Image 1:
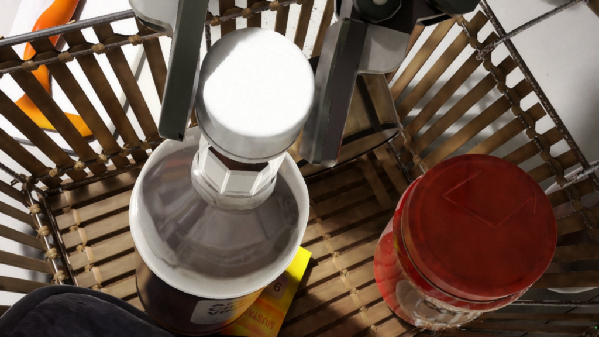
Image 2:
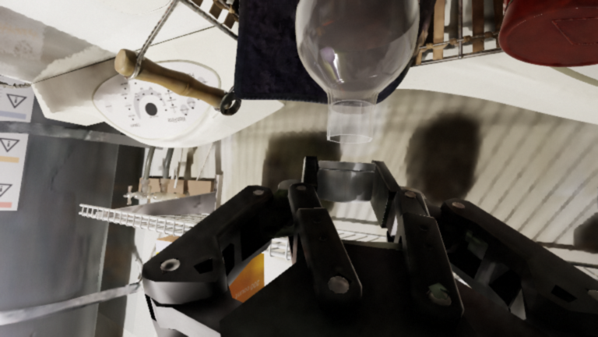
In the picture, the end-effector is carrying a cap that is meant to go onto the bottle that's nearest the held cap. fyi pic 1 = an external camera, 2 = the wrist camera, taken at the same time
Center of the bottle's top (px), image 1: [245, 137]
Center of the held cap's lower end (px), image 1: [249, 109]
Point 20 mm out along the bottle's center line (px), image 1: [256, 105]
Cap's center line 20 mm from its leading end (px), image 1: [262, 80]
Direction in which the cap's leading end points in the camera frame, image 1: [-0.24, 0.27, 0.93]
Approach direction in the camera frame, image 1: [-0.23, 0.39, 0.89]
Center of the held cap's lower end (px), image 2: [346, 161]
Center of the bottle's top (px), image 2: [349, 139]
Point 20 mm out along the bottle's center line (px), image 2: [347, 174]
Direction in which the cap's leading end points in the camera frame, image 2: [0.05, -1.00, -0.04]
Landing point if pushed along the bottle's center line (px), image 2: [347, 138]
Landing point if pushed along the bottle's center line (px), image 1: [242, 130]
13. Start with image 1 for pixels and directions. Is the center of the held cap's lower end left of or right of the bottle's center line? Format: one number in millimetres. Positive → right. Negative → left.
-1.5
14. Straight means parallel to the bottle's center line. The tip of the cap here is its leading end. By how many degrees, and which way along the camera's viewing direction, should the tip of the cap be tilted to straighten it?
7° toward the camera
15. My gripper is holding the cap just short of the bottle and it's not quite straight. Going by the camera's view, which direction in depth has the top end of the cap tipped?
Toward the camera
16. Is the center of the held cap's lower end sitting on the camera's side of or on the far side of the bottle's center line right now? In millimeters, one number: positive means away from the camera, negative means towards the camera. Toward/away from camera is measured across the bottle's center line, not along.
2.2
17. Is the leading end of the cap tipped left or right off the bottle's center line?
Left
